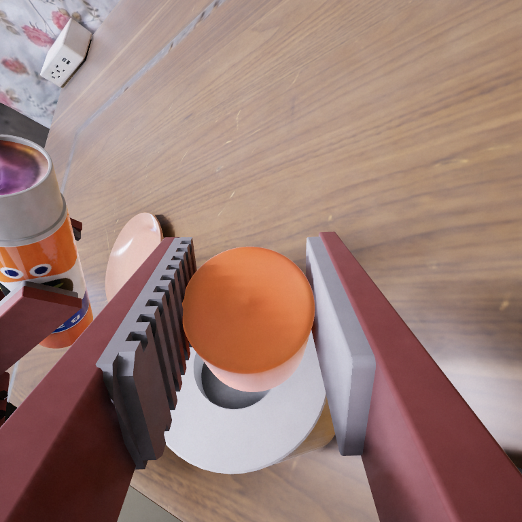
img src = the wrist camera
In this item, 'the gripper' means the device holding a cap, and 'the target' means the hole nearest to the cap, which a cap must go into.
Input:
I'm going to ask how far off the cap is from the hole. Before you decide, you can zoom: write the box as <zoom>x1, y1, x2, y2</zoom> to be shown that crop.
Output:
<zoom>130, 200, 400, 470</zoom>
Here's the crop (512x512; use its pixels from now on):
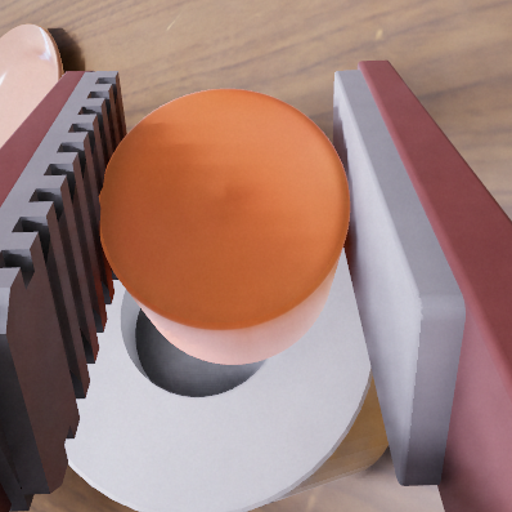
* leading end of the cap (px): [234, 259]
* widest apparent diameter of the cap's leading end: 198 px
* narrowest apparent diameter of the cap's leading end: 194 px
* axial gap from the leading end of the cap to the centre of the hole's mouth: 38.9 mm
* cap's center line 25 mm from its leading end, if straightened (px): [220, 180]
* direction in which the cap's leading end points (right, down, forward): [0.03, 0.48, 0.88]
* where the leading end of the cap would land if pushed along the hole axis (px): [246, 326]
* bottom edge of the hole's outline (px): [197, 397]

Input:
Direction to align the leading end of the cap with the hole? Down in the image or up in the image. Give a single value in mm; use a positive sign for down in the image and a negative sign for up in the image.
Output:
-3.3

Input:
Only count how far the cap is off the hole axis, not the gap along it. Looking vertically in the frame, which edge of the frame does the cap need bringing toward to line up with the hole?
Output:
The top edge
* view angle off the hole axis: 16°
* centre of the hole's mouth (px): [200, 309]

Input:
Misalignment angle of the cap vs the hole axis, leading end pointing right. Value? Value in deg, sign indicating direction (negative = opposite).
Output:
-1

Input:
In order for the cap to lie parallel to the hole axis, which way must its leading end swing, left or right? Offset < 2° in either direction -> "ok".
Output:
ok
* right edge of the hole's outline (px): [281, 308]
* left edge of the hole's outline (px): [120, 310]
